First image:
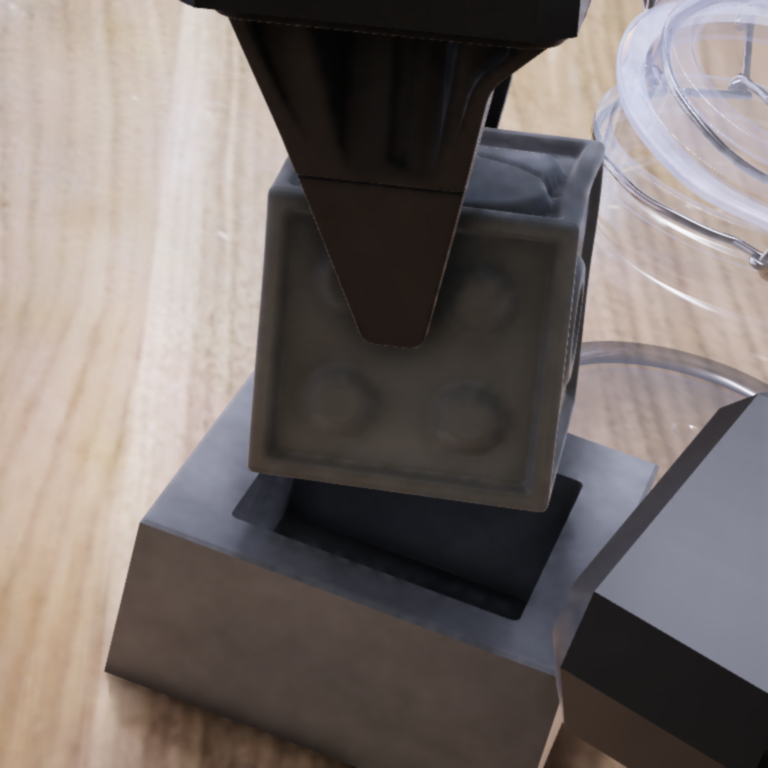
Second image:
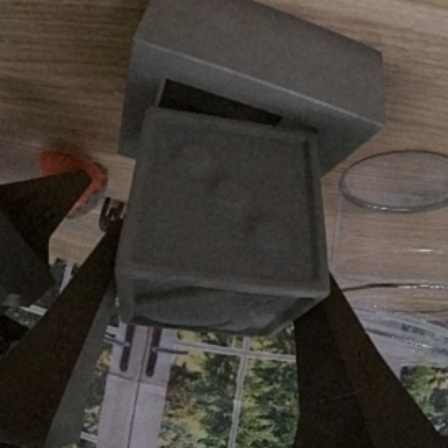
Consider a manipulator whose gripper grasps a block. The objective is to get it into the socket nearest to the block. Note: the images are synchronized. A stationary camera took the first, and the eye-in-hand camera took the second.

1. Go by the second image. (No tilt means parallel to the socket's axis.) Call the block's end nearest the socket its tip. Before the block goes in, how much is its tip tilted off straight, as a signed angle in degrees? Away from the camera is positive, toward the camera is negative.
+10°
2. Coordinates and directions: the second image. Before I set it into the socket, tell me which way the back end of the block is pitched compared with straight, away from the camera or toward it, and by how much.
Toward the camera by 10°
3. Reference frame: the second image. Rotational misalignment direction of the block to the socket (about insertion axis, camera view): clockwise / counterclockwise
counterclockwise
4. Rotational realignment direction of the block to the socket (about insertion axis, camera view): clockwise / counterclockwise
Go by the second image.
clockwise
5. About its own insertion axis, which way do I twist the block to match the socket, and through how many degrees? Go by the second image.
Clockwise, through 6 degrees.
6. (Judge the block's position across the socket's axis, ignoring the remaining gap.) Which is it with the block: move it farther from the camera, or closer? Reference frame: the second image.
Move it farther from the camera, 3 mm.
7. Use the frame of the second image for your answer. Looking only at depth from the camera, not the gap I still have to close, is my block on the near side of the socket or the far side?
It's on the near side.
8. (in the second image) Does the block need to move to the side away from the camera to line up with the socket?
Yes
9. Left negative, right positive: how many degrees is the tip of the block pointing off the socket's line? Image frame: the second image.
-7°
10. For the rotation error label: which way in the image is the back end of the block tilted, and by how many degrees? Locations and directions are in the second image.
Right, 7°
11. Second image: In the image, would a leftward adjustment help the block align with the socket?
Yes
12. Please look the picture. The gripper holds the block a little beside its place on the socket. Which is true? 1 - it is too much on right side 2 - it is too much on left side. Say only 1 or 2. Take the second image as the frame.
1
